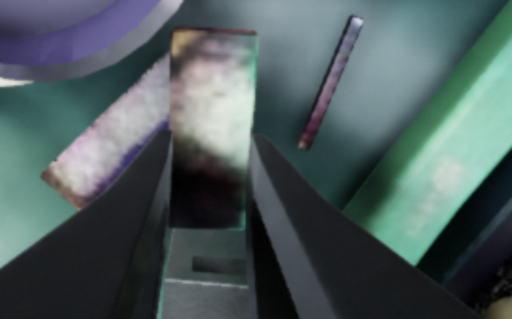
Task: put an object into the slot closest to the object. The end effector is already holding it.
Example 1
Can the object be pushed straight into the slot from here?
Not yet. Swing the object's back end 3° right, pivoting on its leading end. Move the object 7.2 mm right and 5.2 mm away from the camera. Then guide it straight in.
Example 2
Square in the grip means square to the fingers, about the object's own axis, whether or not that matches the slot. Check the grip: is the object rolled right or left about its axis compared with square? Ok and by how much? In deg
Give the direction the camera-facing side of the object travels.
left, 1°
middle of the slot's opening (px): (229, 266)
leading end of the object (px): (206, 224)
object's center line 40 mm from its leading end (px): (213, 62)
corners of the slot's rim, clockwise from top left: (193, 255), (265, 261), (268, 277), (191, 271)
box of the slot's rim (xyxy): [191, 255, 268, 277]
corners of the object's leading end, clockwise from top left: (168, 216), (243, 219), (245, 231), (166, 229)
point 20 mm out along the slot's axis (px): (238, 198)
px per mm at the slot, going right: 3.8
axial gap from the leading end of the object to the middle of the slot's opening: 14.6 mm
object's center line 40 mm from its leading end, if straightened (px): (224, 63)
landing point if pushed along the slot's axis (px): (200, 275)
